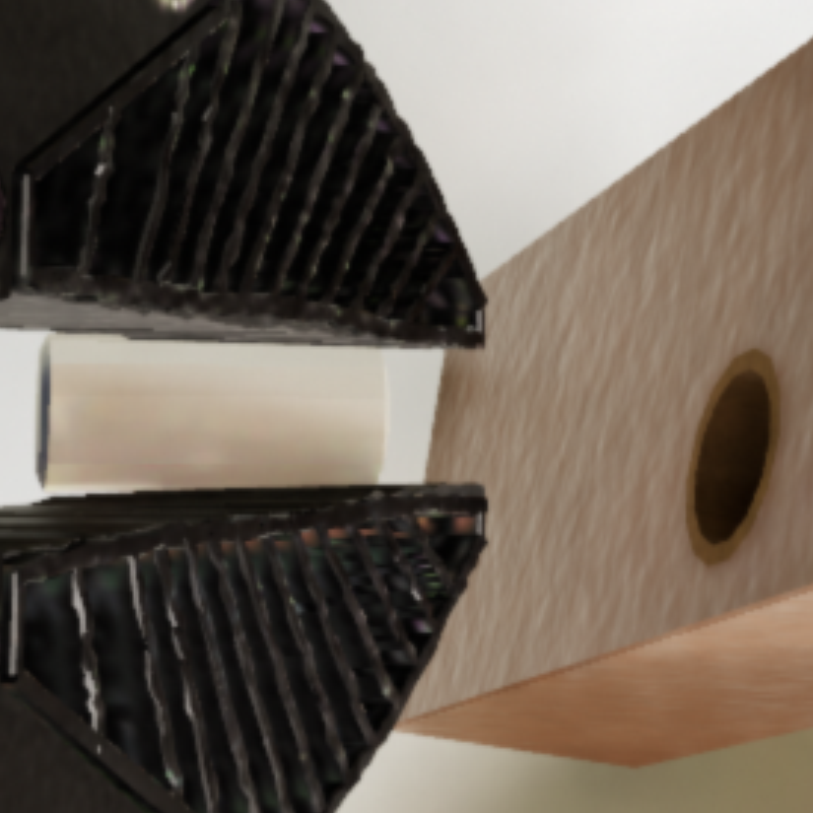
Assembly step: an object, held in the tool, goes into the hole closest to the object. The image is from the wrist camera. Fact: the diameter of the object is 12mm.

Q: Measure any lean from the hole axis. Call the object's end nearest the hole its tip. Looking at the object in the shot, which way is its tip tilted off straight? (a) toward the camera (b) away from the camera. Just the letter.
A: a
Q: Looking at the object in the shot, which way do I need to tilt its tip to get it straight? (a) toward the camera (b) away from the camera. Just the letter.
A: b
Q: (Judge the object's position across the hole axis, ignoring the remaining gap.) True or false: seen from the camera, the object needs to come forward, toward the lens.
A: True
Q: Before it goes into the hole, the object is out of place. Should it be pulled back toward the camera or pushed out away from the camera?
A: Pulled back
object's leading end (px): (379, 415)
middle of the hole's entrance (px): (731, 456)
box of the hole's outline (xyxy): [694, 369, 770, 544]
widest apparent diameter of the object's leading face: 150 px
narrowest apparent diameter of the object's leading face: 25 px
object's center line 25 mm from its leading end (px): (40, 412)
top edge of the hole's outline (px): (751, 368)
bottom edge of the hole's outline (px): (711, 544)
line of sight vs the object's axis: 80°
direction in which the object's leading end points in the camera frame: [0.91, 0.03, 0.42]
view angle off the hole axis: 68°
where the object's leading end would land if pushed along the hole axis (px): (683, 479)
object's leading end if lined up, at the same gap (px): (418, 388)
